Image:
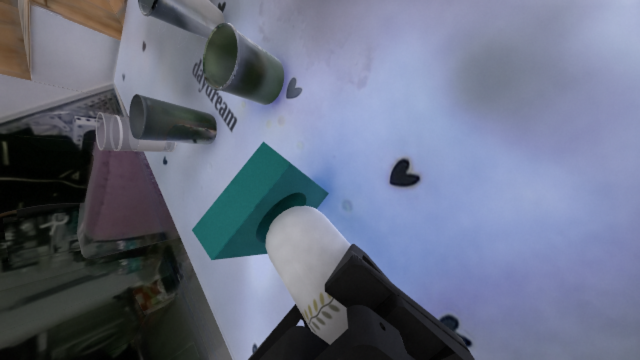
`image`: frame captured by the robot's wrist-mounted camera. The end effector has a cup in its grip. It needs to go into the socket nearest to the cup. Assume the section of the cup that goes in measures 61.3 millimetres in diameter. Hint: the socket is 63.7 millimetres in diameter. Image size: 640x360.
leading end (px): x=286, y=220
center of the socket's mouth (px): x=283, y=217
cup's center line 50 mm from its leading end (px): x=318, y=264
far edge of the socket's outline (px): x=291, y=226
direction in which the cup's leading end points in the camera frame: [-0.61, -0.64, 0.47]
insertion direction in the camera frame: [-0.71, -0.56, 0.42]
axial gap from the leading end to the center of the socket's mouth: 8.4 mm
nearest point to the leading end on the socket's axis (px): x=288, y=223
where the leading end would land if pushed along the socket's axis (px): x=281, y=215
